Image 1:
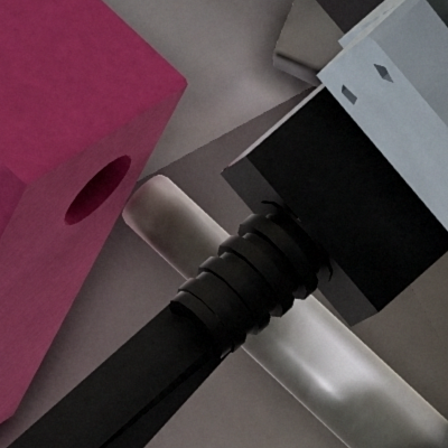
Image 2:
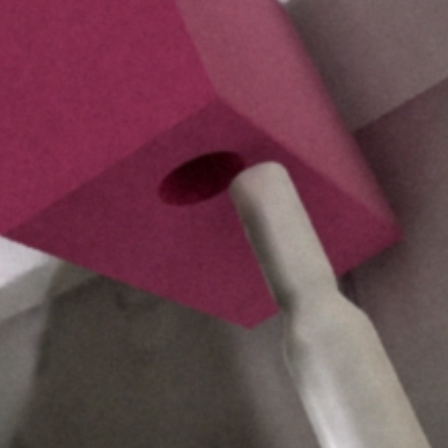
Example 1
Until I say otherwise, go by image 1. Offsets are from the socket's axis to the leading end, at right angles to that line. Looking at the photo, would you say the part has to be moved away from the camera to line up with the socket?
No
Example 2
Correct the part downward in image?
Yes
